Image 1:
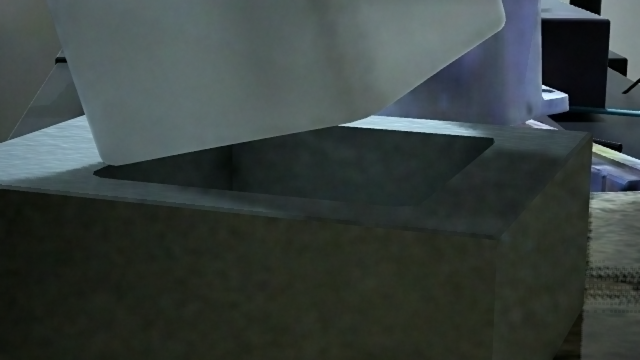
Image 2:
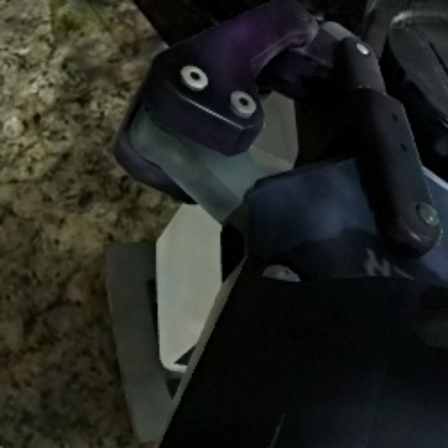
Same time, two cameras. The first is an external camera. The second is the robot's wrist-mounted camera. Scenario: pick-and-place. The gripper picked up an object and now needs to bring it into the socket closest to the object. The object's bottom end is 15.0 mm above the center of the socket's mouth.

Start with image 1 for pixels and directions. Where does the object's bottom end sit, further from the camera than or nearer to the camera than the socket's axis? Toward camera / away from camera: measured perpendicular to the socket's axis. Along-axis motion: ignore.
nearer
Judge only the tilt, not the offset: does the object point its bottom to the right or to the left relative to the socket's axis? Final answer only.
right
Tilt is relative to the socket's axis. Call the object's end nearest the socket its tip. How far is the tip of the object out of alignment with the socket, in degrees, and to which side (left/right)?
18 degrees, right
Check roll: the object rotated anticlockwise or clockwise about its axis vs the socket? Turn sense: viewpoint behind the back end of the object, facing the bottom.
clockwise
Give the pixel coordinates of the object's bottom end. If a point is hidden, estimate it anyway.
(312, 95)
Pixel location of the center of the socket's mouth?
(306, 155)
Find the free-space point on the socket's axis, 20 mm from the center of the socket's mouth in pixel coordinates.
(307, 70)
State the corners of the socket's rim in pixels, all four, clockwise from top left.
(81, 176), (225, 116), (501, 138), (415, 209)
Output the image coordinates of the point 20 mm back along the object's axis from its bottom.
(285, 10)
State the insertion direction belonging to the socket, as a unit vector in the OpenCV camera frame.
[-0.01, 0.97, 0.23]
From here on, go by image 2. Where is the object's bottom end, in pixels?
(221, 311)
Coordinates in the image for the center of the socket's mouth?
(222, 323)
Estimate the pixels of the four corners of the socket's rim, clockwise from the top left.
(142, 265), (267, 253), (305, 376), (170, 402)
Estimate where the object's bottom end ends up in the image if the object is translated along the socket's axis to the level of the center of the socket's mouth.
(216, 318)
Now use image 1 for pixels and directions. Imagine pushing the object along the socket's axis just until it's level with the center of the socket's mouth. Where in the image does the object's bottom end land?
(311, 159)
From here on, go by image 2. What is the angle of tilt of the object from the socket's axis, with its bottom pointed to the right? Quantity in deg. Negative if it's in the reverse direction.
-13
